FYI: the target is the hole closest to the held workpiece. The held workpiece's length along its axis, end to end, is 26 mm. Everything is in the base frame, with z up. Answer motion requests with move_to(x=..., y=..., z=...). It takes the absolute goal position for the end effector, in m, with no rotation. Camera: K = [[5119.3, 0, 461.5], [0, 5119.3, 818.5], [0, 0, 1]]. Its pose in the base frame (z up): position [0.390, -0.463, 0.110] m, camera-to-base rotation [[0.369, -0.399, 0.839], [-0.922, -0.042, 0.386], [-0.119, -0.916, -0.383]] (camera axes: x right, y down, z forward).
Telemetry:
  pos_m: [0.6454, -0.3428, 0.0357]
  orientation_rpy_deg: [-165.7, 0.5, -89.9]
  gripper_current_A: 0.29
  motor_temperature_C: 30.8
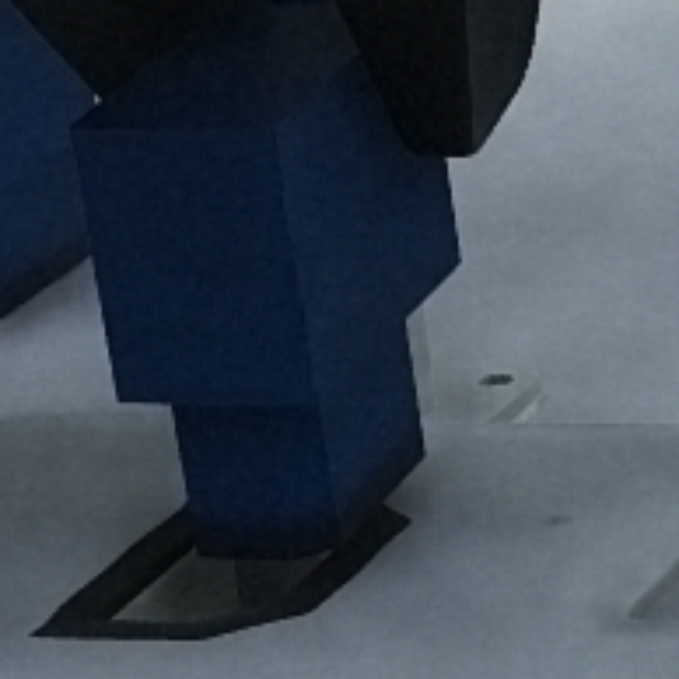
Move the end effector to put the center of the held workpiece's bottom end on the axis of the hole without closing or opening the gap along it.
move_to(x=0.6406, y=-0.3395, z=0.0357)

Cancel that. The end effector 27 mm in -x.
move_to(x=0.6184, y=-0.3428, z=0.0357)
